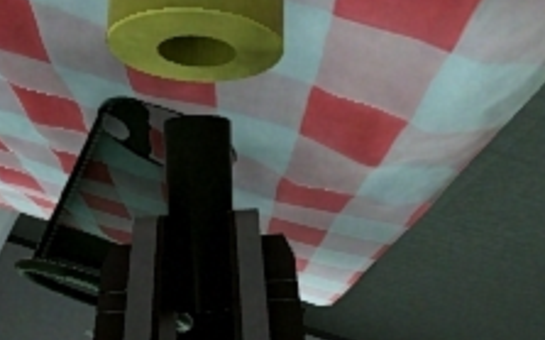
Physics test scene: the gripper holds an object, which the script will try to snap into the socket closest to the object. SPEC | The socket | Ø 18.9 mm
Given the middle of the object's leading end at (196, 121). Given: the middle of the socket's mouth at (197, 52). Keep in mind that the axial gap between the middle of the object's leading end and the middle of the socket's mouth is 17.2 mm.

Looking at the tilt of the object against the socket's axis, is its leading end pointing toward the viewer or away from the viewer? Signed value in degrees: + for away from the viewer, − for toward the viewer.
-4
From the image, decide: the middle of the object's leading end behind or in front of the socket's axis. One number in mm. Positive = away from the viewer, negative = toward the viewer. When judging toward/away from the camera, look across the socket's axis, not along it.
0
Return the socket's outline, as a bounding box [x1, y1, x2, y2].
[157, 35, 236, 67]
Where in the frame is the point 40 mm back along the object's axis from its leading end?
(204, 293)
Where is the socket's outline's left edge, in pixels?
(157, 50)
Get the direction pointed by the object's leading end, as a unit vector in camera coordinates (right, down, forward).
[-0.05, -0.99, 0.09]
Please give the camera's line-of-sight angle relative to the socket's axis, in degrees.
67°
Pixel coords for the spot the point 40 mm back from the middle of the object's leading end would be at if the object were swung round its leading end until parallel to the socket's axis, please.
(192, 294)
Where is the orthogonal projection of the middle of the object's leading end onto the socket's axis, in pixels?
(195, 121)
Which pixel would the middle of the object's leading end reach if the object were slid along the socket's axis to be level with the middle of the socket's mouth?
(198, 52)
